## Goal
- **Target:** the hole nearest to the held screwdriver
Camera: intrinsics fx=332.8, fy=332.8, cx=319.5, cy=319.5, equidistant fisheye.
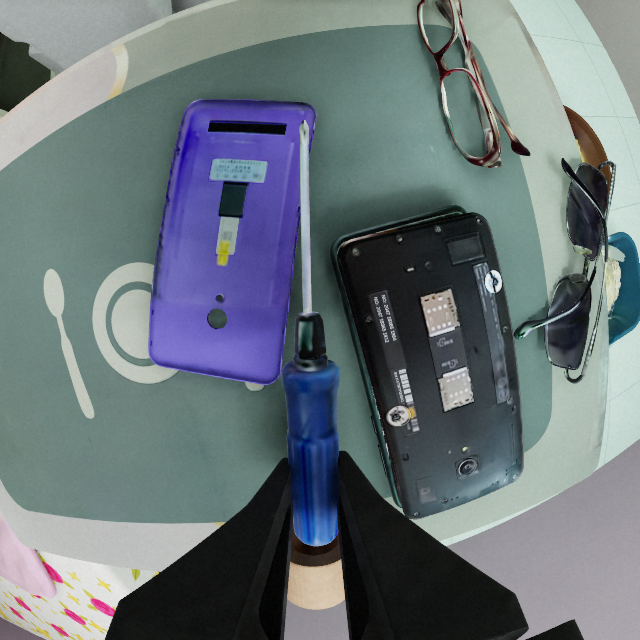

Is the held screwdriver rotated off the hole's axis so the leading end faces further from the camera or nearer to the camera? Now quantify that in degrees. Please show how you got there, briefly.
If it were straight, the held screwdriver would be seen about 45° from end-on
It's seen about 40° from end-on
Its tail end leans 45 - 40 = 5° nearer to the camera, so its leading end points further from the camera
Answer: 5° further
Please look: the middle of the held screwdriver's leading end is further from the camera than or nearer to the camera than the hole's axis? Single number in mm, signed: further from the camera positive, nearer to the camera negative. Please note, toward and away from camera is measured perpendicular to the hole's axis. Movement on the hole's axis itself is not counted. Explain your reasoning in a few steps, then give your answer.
Leading end at (316, 534), hole at (314, 537)
Gap along the axis ≈ 11.5 mm
Pushed straight in, it lands at (317, 553)
Its miss has a component of 15.6 px nearer to the camera
Scale that way ≈ 1.69 px/mm
Offset = 15.6 / 1.69 = 9.2 mm
Answer: -9.2
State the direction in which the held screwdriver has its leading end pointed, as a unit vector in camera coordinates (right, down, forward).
[0.02, 0.97, 0.23]
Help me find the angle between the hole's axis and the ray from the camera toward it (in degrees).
44
